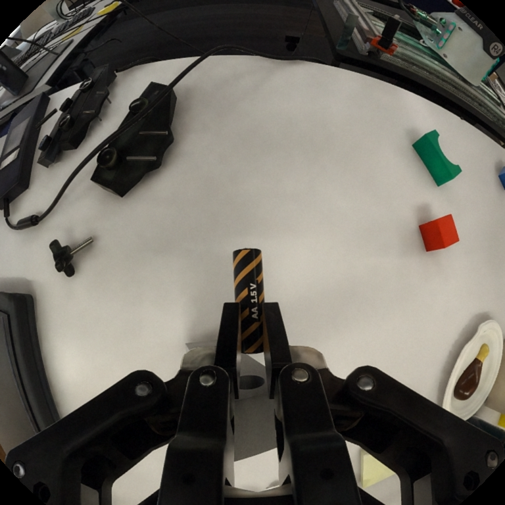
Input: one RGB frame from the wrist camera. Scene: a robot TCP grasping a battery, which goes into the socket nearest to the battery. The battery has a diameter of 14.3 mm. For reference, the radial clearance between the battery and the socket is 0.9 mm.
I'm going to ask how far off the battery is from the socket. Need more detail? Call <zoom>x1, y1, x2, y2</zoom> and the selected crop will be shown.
<zoom>170, 190, 390, 410</zoom>
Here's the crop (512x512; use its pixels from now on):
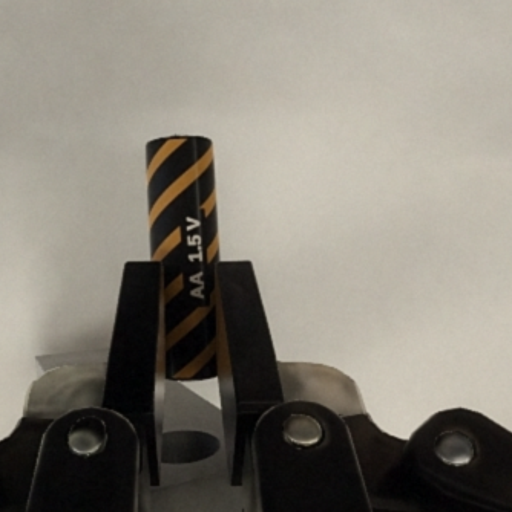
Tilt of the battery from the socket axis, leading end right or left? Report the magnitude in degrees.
left, 1 degree
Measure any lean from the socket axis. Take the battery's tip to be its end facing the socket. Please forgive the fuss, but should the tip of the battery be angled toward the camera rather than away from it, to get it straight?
No
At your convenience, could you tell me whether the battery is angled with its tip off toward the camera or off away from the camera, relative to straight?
Toward
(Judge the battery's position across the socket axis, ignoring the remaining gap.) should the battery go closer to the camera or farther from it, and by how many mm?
closer to the camera, 5 mm
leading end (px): [191, 373]
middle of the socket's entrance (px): [180, 446]
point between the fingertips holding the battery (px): [189, 299]
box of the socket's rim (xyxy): [140, 430, 220, 464]
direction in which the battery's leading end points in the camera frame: [0.06, 0.98, -0.19]
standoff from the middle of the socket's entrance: 14 mm
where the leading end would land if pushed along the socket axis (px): [196, 435]
